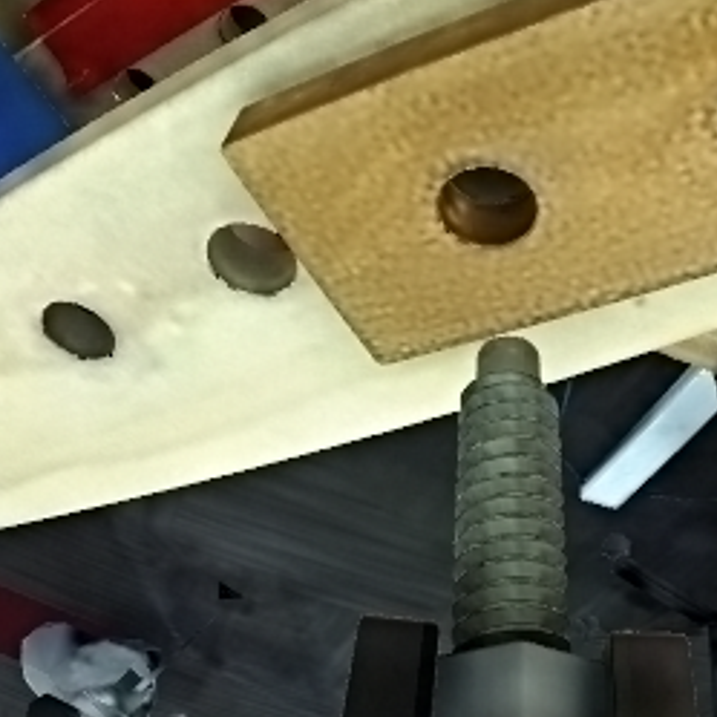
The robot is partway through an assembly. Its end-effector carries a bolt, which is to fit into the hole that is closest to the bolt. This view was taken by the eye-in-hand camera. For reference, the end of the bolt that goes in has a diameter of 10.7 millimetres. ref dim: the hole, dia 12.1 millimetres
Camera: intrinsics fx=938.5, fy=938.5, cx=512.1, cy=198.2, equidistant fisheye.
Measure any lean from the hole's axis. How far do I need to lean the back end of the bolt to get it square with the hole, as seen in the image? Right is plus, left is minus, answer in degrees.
-3°

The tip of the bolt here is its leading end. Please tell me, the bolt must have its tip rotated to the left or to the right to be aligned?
To the right.

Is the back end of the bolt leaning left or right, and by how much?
Right, 3°

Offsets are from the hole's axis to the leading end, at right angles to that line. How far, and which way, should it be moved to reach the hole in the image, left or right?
4 mm left

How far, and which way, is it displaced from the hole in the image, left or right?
4 mm right

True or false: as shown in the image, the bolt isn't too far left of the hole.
True

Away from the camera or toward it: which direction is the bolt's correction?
Toward the camera.
